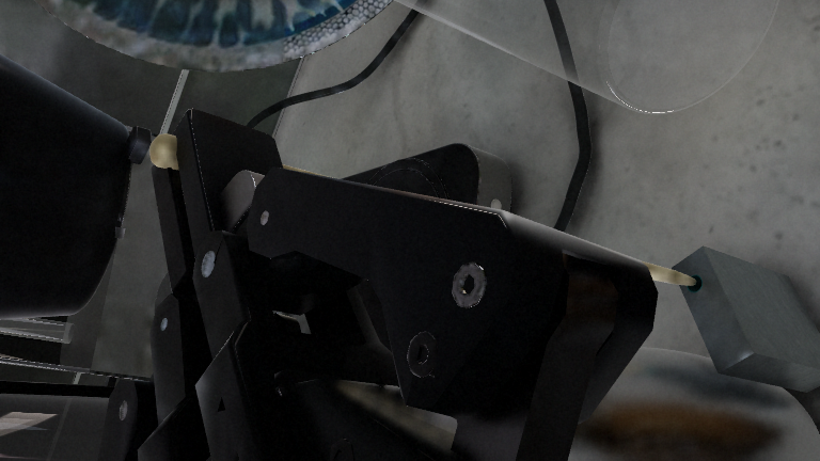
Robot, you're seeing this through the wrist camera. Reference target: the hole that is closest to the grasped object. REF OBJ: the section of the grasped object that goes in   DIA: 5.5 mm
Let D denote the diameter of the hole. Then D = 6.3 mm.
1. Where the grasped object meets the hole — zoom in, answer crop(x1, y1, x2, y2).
crop(630, 230, 740, 340)
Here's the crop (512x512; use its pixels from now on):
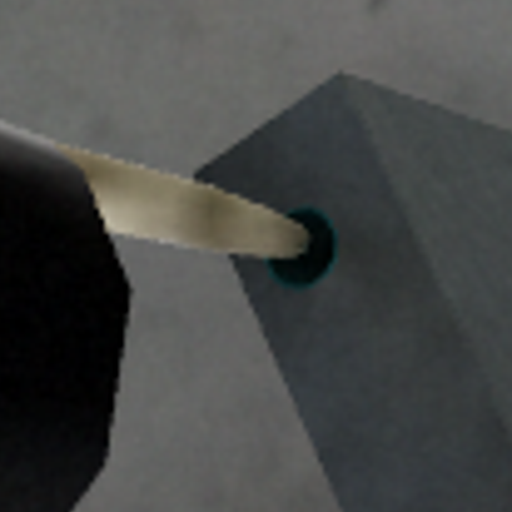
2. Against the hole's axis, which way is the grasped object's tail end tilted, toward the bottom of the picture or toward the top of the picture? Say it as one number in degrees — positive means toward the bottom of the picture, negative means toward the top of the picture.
1.8
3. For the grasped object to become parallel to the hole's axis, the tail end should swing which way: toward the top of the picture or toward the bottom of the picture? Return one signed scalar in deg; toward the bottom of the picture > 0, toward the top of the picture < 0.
-1.8
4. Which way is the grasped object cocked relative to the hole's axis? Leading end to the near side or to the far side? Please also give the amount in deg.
8.4 deg to the far side
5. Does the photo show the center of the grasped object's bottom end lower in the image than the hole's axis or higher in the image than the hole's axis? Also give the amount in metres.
0.001 m higher
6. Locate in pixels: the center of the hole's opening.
[301, 248]
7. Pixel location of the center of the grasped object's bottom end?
[299, 241]
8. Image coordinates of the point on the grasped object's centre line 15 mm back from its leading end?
[207, 218]
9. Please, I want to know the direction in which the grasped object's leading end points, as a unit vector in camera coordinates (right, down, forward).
[0.73, 0.16, 0.67]
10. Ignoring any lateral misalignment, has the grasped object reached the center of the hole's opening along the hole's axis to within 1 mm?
yes
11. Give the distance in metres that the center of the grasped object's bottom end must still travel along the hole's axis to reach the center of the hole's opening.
0.001 m
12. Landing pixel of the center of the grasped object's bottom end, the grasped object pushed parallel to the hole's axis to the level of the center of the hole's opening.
[304, 242]
